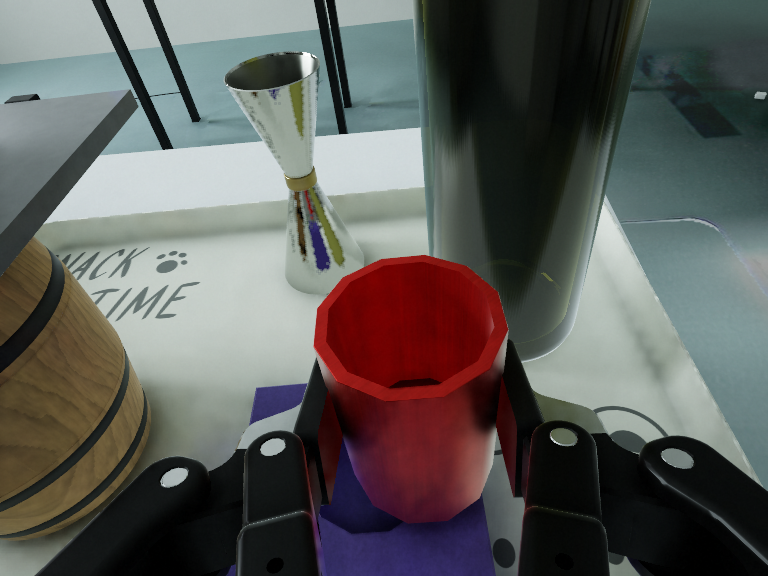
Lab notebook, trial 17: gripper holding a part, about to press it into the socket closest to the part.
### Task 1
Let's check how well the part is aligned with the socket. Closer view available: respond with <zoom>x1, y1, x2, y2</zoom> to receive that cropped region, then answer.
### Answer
<zoom>290, 196, 670, 576</zoom>
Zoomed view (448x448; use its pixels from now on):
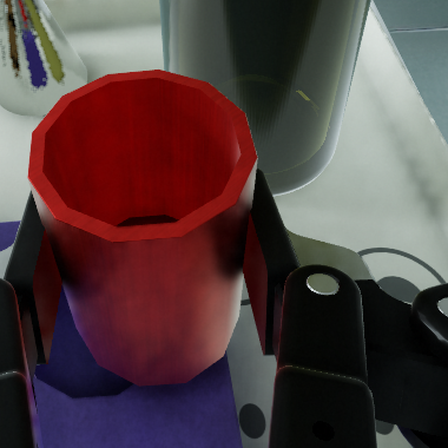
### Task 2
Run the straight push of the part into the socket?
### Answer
Not yet. Shift the part 18 mm left and 4 mm farther from the camera. Then slide it straight in.
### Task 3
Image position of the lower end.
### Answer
(155, 302)
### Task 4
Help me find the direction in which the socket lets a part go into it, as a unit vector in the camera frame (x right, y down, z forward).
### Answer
[0.11, 0.71, 0.70]
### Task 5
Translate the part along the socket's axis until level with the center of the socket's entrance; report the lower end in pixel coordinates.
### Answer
(157, 316)
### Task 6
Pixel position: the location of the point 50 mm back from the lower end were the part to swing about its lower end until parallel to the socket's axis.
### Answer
(142, 194)
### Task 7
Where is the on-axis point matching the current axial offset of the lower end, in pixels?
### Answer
(90, 301)
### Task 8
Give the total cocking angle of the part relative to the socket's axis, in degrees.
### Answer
1 deg
